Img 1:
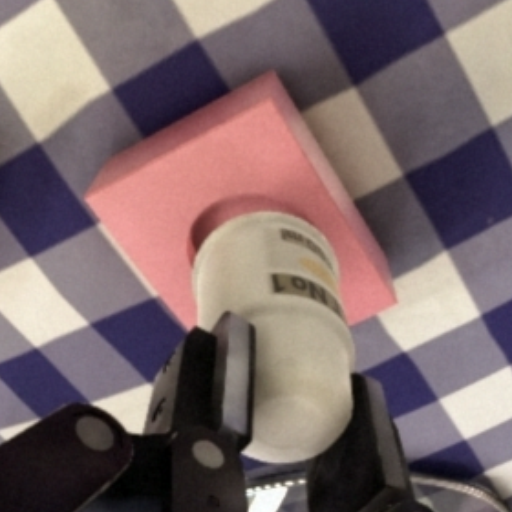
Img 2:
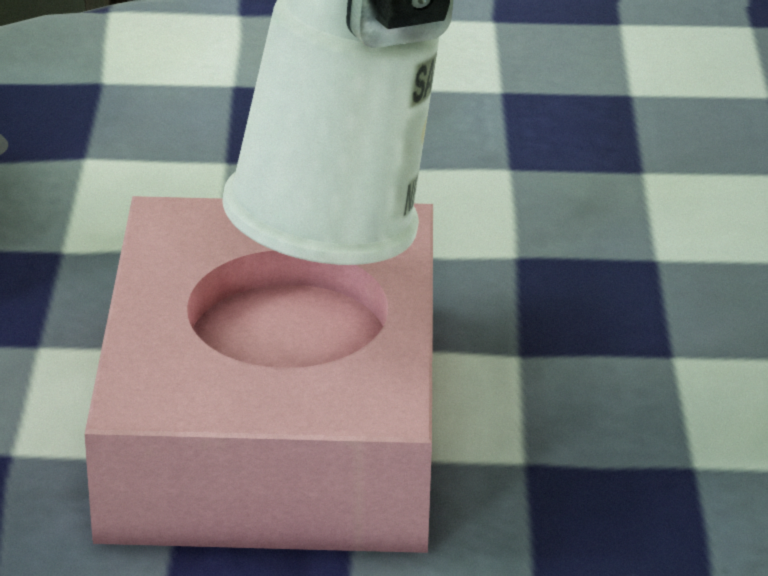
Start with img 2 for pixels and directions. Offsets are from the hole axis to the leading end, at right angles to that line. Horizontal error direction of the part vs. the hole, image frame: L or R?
R

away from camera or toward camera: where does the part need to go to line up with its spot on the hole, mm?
toward camera, 2.3 mm

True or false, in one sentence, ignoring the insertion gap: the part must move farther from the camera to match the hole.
False, it must not move farther from the camera.

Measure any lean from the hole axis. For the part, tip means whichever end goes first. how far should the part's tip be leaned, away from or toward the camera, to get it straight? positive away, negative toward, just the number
+6.0°

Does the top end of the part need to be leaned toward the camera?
Yes

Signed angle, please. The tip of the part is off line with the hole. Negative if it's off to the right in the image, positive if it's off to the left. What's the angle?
9.7°
